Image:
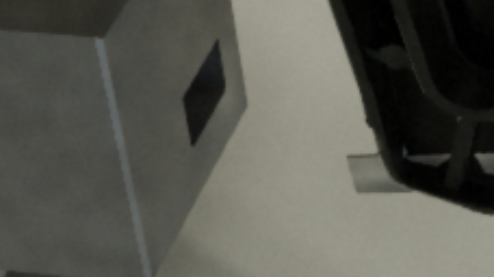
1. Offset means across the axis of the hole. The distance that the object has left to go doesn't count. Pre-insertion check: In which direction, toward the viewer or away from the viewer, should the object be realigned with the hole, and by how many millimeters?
Away from the viewer, 5.2 mm
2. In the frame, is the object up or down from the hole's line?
It's down from the line in the frame.
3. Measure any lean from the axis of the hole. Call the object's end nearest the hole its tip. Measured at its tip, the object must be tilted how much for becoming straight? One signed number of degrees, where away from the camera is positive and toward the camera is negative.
-6°
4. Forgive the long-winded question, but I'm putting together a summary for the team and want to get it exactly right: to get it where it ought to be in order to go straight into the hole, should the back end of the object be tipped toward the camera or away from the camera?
Away
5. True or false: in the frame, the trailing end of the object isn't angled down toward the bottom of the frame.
True
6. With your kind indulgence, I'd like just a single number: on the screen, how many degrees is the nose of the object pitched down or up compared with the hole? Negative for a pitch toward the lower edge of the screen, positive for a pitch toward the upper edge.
-6°
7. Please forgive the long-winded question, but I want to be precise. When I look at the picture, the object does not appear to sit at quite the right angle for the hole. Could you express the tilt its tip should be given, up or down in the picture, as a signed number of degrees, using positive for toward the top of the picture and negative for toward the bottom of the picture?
+6°
